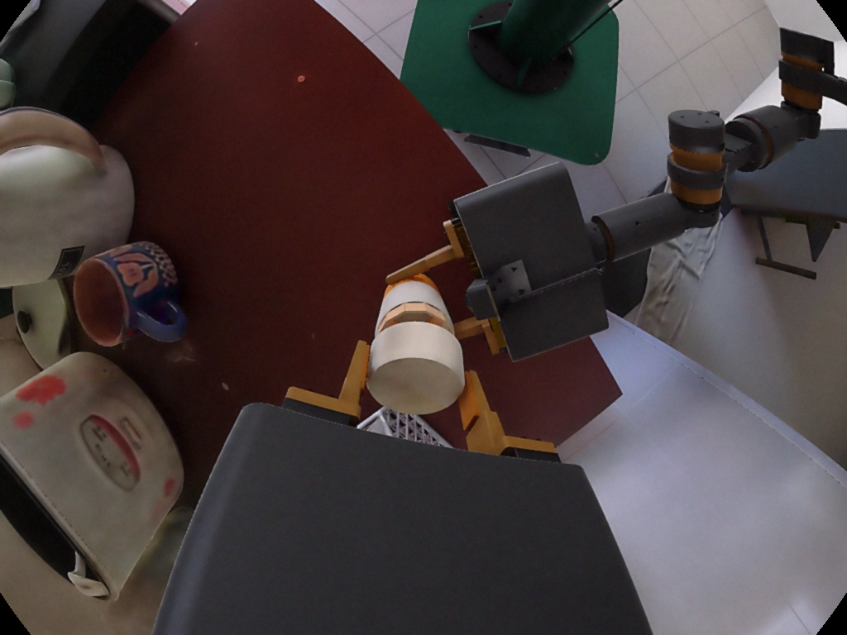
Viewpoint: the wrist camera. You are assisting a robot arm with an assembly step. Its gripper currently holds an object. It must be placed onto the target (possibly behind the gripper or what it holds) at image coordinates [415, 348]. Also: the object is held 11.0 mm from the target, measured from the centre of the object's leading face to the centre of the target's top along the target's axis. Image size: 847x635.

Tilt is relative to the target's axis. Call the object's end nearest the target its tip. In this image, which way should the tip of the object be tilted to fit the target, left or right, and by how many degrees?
Left, 5 degrees
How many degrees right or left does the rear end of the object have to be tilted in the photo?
5° right.
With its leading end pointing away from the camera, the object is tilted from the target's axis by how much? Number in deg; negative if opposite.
-23
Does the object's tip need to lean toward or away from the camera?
It needs to lean away from the camera.
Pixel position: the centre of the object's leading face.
(416, 356)
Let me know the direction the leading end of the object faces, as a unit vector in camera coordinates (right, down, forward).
[0.02, -0.65, 0.76]
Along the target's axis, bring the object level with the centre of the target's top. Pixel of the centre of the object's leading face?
(415, 348)
